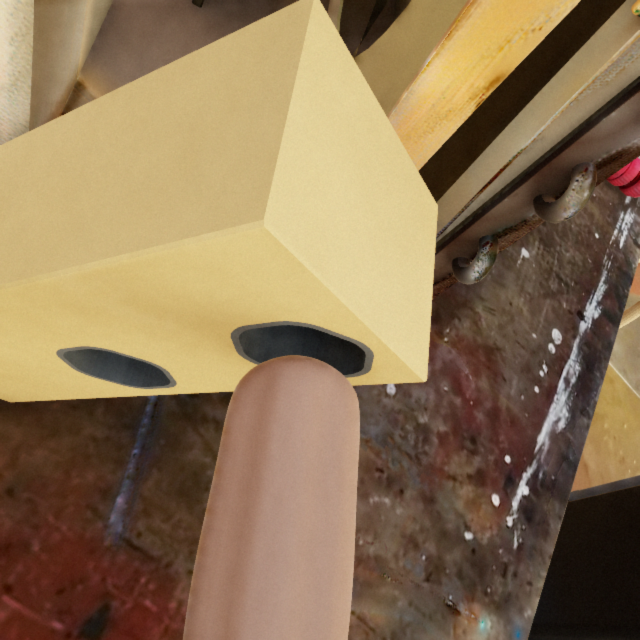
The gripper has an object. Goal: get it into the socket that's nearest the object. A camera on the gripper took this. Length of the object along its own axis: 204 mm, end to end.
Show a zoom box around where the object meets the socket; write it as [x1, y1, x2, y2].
[160, 250, 550, 640]
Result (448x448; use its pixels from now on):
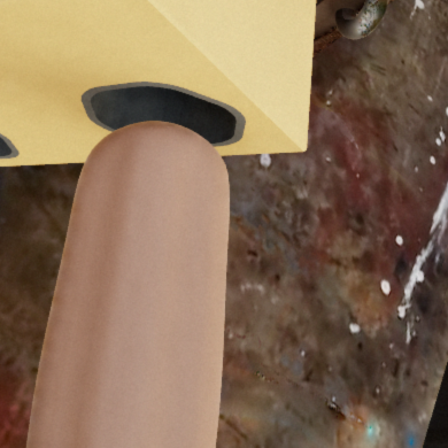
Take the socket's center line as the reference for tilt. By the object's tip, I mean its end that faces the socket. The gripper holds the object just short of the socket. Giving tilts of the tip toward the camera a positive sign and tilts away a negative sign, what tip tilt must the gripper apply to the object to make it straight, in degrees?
+11°
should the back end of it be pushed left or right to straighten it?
left
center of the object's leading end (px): (160, 143)
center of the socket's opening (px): (163, 118)
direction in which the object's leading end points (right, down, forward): [0.08, -0.81, 0.58]
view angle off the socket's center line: 69°
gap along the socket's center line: 6 mm
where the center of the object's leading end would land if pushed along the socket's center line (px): (164, 119)
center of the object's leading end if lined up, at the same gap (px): (159, 143)
